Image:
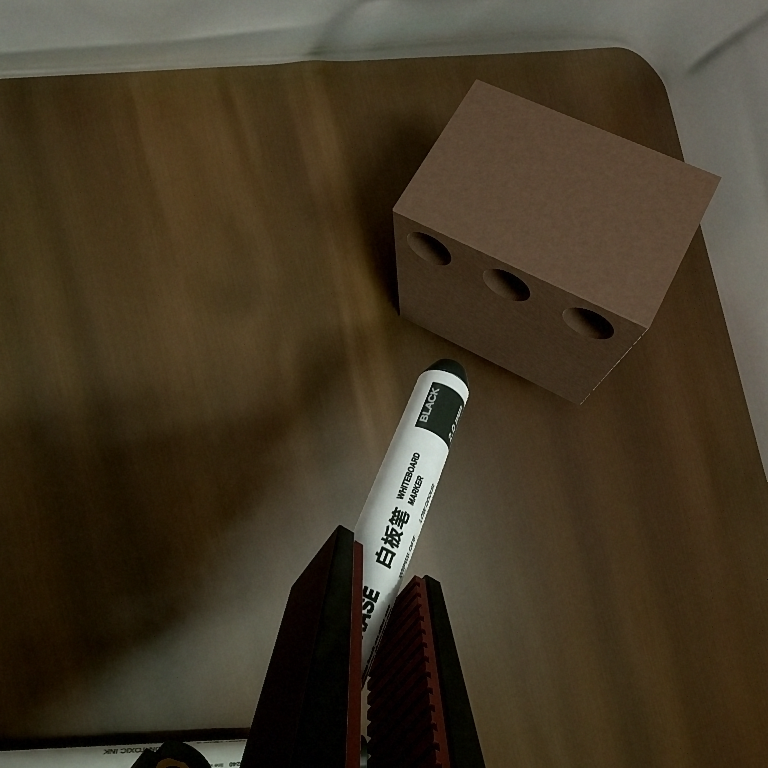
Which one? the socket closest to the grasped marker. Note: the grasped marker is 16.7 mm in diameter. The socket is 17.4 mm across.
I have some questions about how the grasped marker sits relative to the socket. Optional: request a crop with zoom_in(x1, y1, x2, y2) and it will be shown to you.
zoom_in(280, 190, 670, 580)
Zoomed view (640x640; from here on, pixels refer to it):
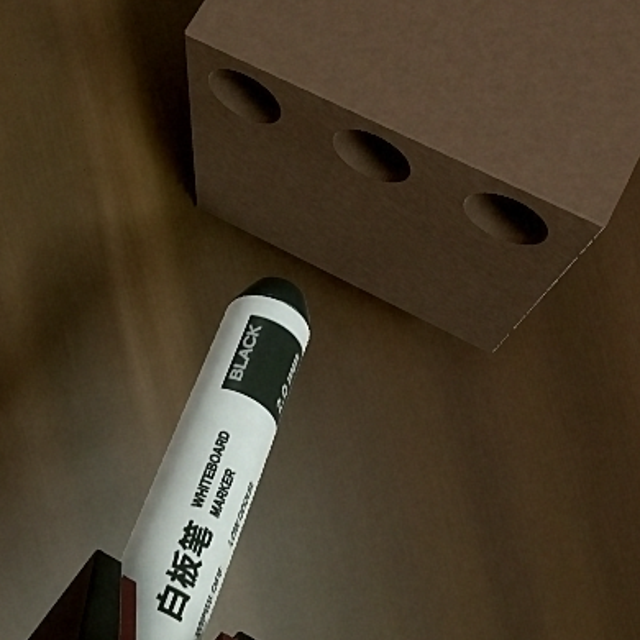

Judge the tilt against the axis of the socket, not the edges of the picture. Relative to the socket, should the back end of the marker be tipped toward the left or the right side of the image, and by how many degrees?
Toward the left side, 7 degrees

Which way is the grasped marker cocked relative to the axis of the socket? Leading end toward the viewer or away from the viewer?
away

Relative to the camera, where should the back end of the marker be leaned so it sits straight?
Away from the camera

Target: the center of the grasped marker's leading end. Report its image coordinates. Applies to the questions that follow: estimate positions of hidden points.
(279, 293)

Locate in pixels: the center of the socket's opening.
(371, 156)

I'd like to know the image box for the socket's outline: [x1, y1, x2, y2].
[332, 129, 410, 182]

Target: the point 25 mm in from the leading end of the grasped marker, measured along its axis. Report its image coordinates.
(240, 394)

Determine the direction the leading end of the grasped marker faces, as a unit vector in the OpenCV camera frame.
[0.35, -0.75, 0.56]

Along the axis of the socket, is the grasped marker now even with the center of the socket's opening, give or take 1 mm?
no

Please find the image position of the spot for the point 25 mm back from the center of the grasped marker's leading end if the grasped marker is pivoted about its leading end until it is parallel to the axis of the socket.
(218, 402)

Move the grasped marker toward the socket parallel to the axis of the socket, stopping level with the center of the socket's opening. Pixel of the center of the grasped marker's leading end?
(360, 150)
